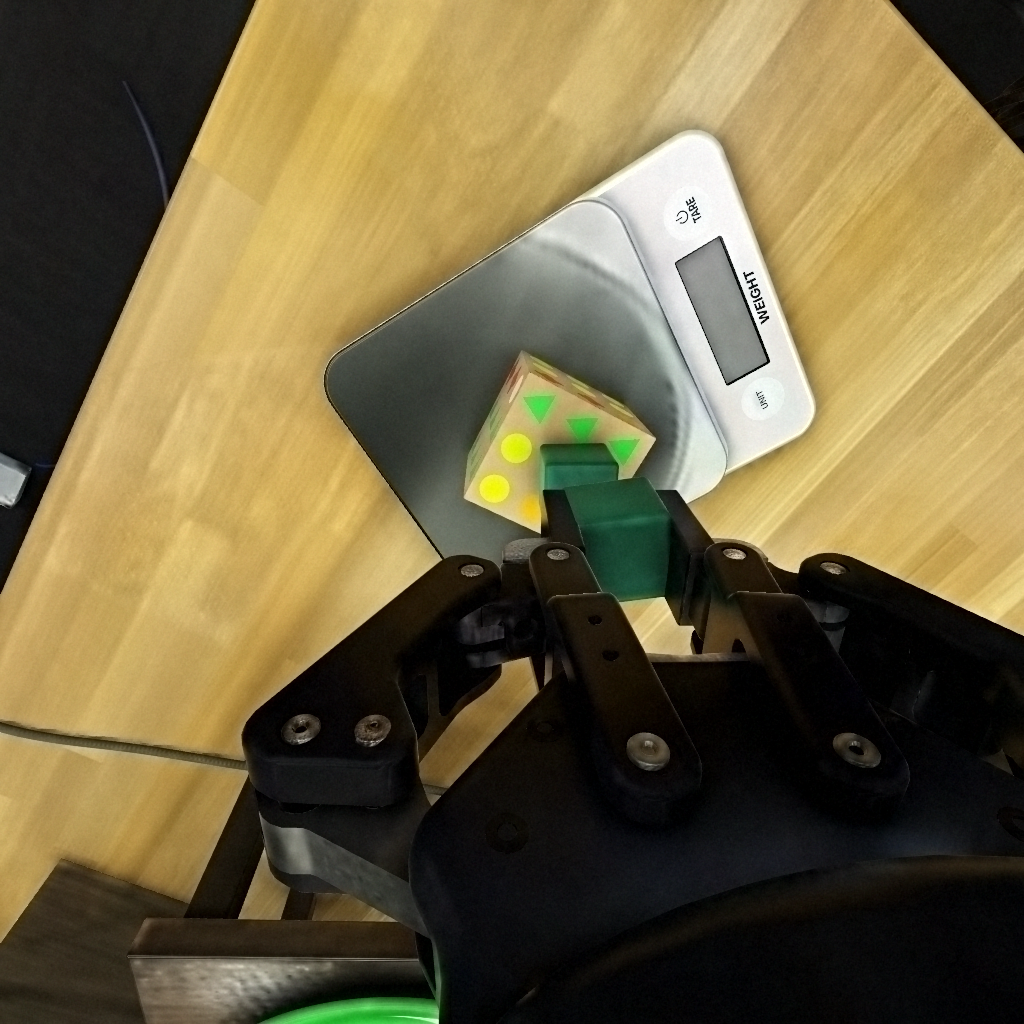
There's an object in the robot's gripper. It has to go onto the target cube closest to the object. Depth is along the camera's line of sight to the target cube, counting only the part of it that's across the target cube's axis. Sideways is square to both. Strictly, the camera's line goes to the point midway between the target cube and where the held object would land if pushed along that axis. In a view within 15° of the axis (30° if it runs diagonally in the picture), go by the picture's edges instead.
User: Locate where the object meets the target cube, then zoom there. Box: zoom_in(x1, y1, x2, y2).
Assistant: zoom_in(520, 410, 730, 620)
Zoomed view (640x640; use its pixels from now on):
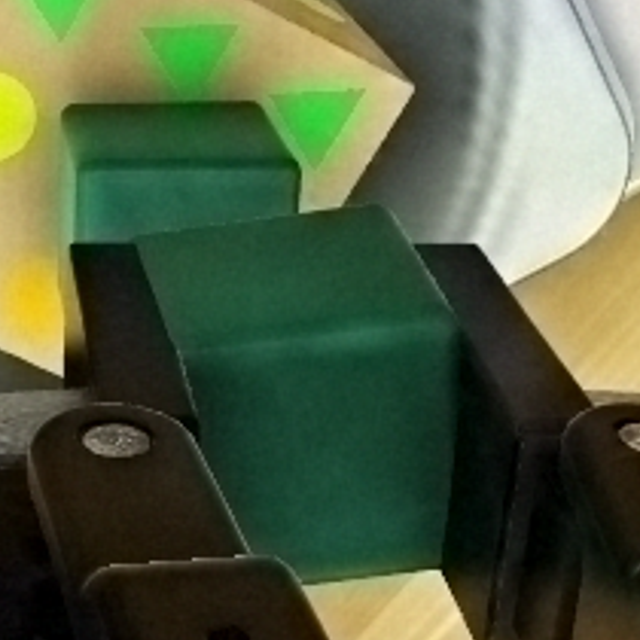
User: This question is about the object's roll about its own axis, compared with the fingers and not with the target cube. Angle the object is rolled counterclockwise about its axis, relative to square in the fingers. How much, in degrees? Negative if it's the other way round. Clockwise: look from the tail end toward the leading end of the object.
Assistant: 8
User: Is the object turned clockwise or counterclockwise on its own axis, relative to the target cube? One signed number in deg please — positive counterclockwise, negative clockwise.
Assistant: 8
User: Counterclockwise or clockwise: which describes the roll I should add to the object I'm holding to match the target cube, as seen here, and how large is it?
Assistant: Clockwise, 8°.
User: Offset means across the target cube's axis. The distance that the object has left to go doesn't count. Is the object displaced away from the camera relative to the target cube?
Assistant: No
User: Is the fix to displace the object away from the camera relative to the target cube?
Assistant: Yes
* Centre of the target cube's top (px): [186, 270]
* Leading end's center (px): [262, 333]
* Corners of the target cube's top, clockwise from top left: [78, 167], [304, 164], [289, 368], [74, 372]
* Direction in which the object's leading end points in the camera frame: [-0.02, -0.43, 0.90]
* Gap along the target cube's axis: 30.8 mm
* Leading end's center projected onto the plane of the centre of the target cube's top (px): [212, 221]
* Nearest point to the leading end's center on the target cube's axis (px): [231, 388]
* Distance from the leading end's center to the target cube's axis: 6.5 mm
